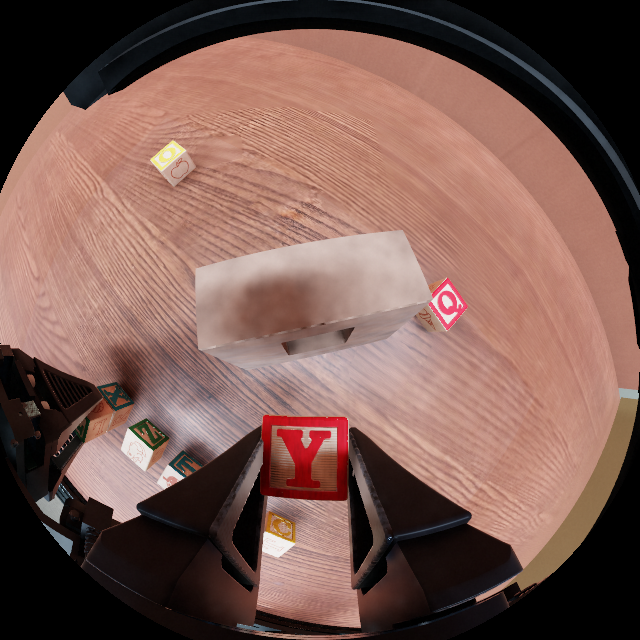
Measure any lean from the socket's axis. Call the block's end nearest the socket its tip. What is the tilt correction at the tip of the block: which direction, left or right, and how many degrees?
Left, 14°

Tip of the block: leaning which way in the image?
Right

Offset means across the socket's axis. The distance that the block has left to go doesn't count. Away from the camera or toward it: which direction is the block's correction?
Away from the camera.

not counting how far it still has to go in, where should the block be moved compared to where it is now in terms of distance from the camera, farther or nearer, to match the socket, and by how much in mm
farther, 11.9 mm

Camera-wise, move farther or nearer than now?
Farther

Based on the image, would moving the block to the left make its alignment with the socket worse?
Yes

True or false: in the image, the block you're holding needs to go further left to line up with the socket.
False

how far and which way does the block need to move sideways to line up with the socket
10.4 mm right

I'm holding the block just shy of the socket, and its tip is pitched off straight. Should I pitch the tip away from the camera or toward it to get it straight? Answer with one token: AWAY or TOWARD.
TOWARD
